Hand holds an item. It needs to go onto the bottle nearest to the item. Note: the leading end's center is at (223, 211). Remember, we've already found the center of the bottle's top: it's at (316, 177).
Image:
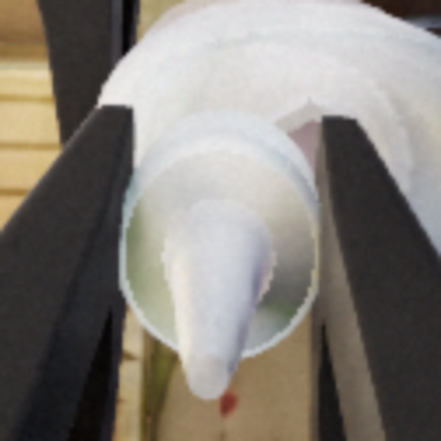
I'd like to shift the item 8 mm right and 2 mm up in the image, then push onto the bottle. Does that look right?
Not yet. Swing the item's tail end 4° up in the image, pivoting on its leading end. Then make that move, and slide it straight on.

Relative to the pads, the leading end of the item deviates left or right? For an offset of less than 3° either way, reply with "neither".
neither
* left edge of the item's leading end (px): (126, 211)
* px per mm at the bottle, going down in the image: 12.3

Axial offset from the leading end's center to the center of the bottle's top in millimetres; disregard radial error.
Unclear when looking along the axis: about 2 to 15 mm. A side view would settle it.
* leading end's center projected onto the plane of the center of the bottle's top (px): (223, 202)
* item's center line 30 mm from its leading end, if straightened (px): (215, 306)
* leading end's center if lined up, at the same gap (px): (319, 185)
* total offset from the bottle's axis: 8 mm
